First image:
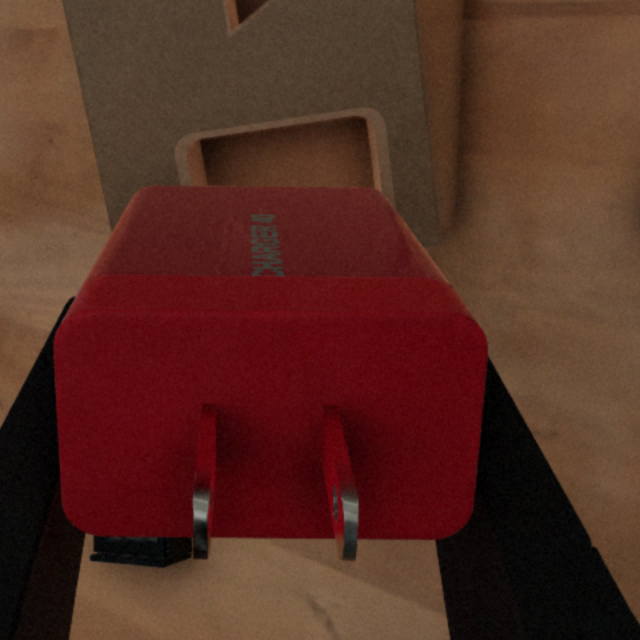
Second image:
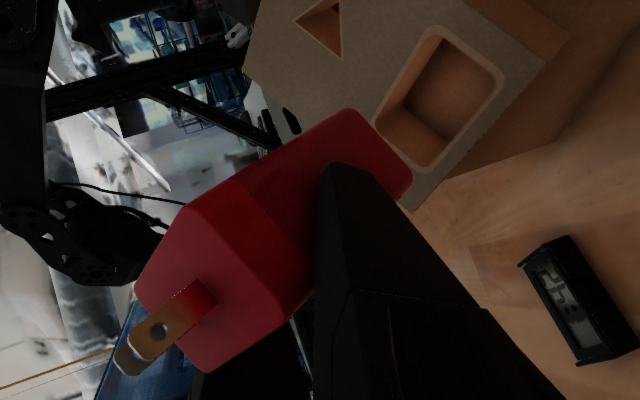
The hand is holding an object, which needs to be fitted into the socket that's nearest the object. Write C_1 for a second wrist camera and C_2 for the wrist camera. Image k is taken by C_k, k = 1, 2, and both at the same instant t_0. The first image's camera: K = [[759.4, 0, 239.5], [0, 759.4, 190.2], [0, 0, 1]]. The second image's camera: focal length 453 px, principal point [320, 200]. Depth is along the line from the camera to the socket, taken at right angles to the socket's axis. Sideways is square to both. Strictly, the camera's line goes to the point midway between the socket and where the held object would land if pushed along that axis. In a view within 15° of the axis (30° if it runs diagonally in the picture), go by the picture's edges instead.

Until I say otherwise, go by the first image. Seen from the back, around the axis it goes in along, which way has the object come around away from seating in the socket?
Clockwise
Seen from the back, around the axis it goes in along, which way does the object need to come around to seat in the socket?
Counterclockwise
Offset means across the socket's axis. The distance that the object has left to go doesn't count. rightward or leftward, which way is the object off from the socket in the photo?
leftward
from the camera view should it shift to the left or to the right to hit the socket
to the right
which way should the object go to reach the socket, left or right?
right
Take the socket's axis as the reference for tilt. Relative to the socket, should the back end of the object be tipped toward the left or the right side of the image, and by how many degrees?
Toward the left side, 4 degrees
